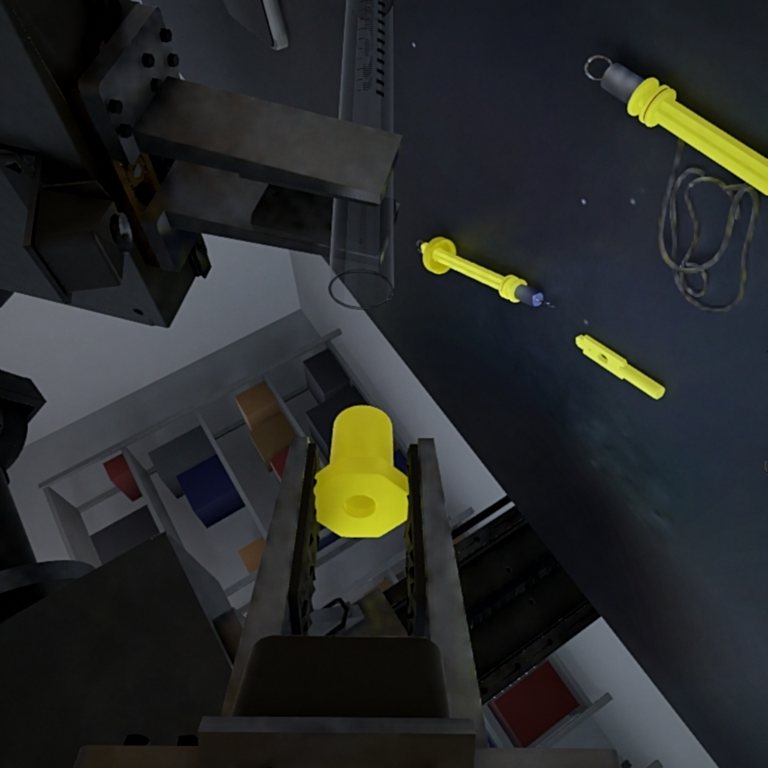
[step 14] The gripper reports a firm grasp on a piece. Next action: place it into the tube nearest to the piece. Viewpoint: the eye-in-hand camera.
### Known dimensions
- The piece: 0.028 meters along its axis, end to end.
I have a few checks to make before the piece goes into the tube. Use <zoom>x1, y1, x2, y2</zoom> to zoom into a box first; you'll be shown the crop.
<zoom>110, 200, 520, 610</zoom>
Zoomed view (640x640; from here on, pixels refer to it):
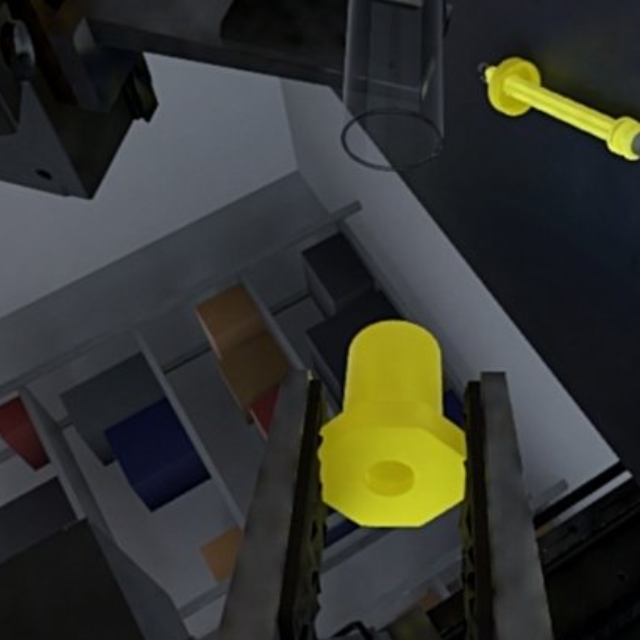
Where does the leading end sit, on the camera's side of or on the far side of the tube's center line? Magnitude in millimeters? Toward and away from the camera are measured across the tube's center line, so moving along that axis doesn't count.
10.2 mm to the far side
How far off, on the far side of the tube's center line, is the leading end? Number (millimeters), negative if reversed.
10.2
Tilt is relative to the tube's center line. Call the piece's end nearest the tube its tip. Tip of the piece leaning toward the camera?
No
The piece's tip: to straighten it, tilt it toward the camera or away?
Toward, by 24°.
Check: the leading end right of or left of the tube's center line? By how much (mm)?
1.7 mm right
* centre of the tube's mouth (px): (391, 142)
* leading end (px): (394, 354)
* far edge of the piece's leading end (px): (393, 387)
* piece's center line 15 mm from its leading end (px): (392, 415)
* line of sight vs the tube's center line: 54°
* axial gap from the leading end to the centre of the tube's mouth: 38.2 mm
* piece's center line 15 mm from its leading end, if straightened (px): (392, 435)
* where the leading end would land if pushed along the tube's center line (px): (399, 174)
